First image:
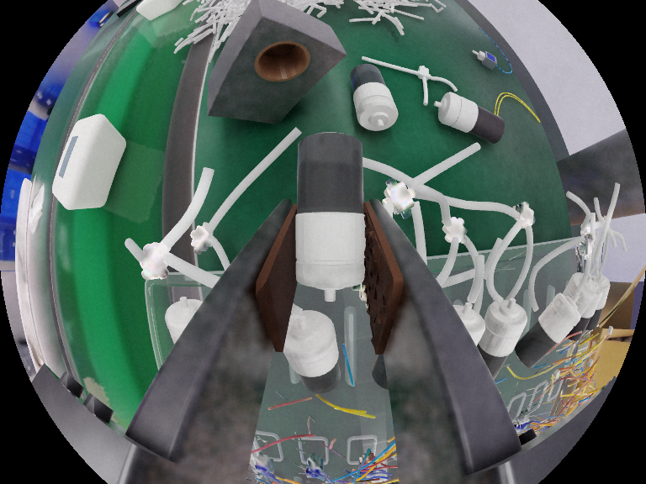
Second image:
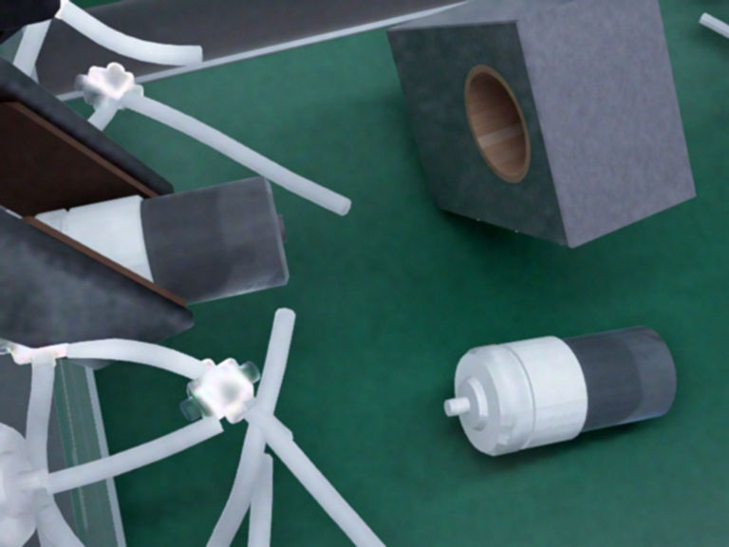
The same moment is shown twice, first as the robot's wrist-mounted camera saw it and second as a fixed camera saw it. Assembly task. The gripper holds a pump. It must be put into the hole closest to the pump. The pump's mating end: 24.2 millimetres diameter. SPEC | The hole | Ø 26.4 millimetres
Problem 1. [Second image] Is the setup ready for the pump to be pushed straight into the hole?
Not yet. Swing the pump's tail end 9 degrees toward the bottom of the picture and 13 degrees toward the viewer, pivoting on its leading end. Move the pump 5.2 mm toward the top of the picture and 10.2 mm away from the viewer. Then slide it straight in.
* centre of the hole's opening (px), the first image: x=282, y=62
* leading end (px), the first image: x=330, y=140
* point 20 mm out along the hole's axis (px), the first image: x=288, y=85
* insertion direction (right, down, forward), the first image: [-0.24, -0.97, 0.07]
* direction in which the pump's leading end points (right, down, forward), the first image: [0.00, -1.00, -0.05]
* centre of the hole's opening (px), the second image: x=496, y=124
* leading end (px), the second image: x=284, y=228
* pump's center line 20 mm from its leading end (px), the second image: x=194, y=246
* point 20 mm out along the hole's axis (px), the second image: x=424, y=151
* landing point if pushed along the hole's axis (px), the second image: x=521, y=138
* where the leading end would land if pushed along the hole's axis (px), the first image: x=298, y=50
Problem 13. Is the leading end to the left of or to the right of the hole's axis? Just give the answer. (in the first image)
right
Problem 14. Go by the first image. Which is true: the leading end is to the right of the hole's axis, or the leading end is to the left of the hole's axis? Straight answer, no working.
right
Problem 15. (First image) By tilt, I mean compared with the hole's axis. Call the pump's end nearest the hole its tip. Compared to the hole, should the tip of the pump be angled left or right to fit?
Left.
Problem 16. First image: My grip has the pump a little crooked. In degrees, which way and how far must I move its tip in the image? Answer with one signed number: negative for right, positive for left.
15°
